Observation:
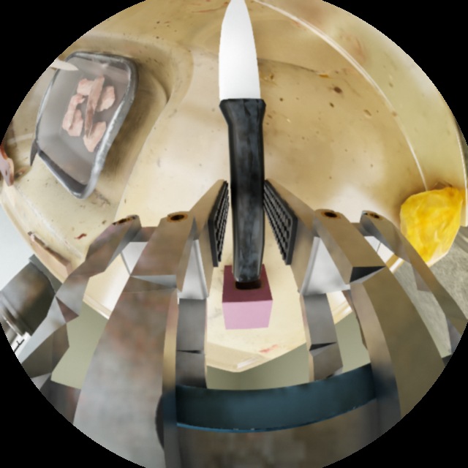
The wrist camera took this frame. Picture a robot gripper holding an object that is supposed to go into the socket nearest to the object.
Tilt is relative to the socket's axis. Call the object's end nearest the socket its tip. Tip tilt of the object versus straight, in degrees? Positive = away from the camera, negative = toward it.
+2°

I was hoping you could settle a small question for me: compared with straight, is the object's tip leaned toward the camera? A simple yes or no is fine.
No

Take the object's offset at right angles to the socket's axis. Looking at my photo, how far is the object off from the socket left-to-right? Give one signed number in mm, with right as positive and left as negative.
-2.2 mm

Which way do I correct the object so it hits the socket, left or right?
right

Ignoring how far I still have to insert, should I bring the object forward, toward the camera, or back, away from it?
I should bring it back.
